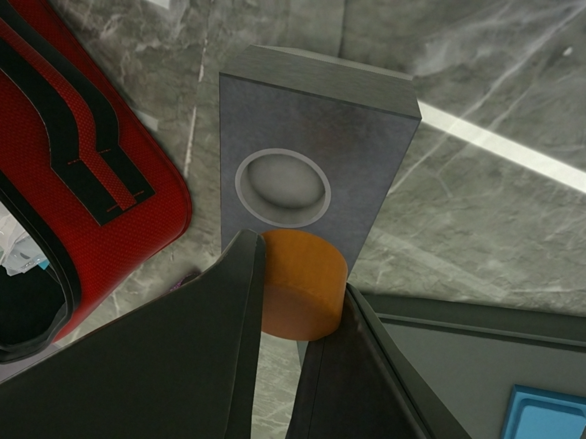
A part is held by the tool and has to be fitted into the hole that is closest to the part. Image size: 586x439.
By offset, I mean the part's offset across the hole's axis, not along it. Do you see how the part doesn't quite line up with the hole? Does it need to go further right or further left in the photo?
It needs to go further left.
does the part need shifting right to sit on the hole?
no
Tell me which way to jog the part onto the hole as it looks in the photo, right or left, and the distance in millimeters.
Left, 11 millimeters
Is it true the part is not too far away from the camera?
Yes
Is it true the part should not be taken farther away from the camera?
No
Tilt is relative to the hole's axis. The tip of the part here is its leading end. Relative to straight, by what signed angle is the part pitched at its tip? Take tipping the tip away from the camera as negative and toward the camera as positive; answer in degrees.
+2.9°
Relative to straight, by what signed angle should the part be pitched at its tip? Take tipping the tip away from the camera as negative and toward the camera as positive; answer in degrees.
-2.9°
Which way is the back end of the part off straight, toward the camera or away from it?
Away from the camera, by 2.9°.
